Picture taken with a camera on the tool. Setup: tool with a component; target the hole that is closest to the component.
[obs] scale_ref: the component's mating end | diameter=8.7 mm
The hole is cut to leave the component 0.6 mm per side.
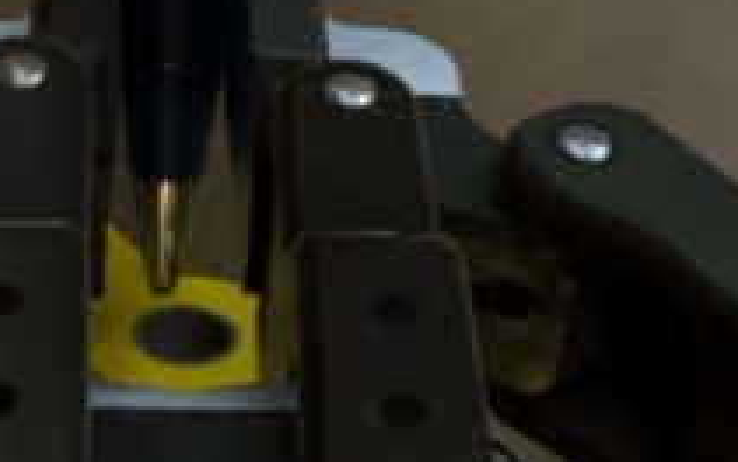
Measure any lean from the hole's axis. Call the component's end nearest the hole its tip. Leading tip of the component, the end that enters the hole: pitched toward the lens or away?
Toward the lens

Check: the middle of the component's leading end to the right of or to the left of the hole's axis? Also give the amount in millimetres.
Left, 2.8 mm

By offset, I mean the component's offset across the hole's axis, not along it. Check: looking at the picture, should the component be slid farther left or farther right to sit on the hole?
Farther right

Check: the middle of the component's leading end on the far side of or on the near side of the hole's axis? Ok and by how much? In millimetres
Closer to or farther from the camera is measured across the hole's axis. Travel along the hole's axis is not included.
Far side, 3.8 mm

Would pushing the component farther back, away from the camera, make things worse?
Yes

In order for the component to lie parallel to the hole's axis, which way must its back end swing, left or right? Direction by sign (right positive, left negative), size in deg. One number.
0.5
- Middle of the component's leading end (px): (162, 290)
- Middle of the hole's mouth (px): (185, 334)
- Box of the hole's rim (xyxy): [139, 309, 231, 361]
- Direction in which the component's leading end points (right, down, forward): [-0.06, 0.88, 0.47]
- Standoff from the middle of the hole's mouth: 3.0 mm
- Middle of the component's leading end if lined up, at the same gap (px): (187, 311)
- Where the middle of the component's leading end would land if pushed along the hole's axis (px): (161, 313)
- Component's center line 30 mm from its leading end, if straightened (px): (174, 37)
